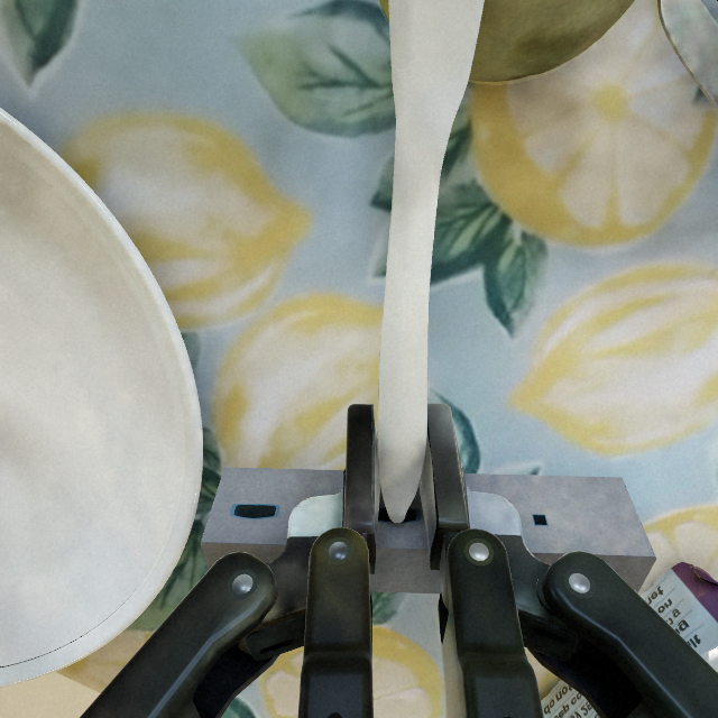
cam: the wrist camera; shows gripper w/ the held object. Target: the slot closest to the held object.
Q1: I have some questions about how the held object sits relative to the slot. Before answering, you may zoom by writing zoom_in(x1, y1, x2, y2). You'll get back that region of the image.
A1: zoom_in(310, 400, 470, 560)
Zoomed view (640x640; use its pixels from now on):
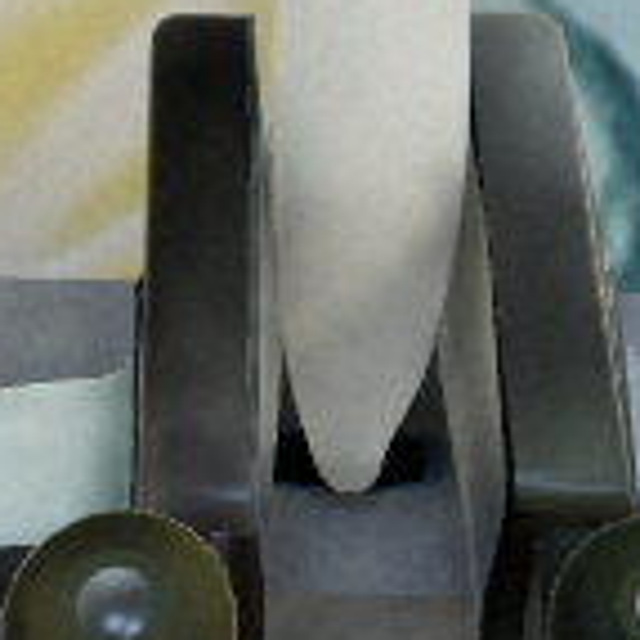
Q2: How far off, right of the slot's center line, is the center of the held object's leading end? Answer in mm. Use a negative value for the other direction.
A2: 0
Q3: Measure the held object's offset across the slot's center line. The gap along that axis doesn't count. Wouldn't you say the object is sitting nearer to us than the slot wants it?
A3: Yes
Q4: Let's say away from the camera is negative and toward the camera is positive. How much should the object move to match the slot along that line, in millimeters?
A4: -3 mm
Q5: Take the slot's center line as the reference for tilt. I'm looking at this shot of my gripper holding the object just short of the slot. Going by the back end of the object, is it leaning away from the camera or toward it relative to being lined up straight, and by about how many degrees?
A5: Away from the camera, 5.2°
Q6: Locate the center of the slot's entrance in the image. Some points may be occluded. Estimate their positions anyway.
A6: (343, 462)
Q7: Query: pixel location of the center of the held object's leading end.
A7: (347, 477)
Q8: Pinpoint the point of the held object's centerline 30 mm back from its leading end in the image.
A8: (368, 136)
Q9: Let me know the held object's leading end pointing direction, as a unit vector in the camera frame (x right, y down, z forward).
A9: [-0.01, 0.85, 0.53]
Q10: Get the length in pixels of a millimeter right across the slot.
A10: 14.4
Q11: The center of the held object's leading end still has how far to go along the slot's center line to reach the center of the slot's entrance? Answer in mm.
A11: 2 mm
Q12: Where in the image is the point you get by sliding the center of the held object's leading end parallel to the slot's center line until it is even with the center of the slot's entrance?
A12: (346, 494)
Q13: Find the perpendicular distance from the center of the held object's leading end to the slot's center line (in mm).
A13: 3 mm
